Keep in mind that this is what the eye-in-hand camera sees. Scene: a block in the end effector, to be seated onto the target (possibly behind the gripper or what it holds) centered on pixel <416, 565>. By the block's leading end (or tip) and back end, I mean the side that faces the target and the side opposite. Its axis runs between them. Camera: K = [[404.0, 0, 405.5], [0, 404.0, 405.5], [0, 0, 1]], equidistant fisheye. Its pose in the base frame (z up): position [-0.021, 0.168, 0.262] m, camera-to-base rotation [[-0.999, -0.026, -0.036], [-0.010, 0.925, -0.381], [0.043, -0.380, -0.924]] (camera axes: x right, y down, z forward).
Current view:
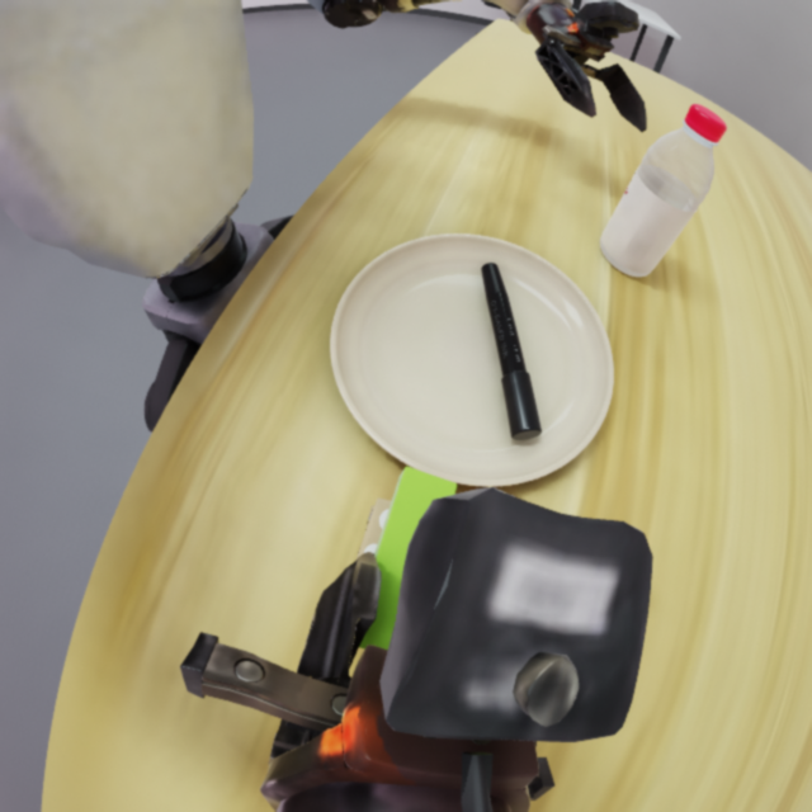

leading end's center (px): (400, 563)

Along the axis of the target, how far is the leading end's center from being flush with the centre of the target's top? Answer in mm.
Hard to tell from nearly end-on: probably 18 to 37 mm. A look from the side would settle it.
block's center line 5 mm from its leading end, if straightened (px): (400, 563)

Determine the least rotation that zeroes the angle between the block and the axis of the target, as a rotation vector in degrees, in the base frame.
[-4, 9, 0]

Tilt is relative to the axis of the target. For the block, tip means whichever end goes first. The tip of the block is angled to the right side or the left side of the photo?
It is angled to the left side.

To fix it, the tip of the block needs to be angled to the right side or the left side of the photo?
It needs to be angled to the right side.

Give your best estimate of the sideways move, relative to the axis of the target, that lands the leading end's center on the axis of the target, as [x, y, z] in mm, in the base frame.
[-8.0, 0.8, 0.0]

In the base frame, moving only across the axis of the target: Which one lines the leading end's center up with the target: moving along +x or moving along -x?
-x
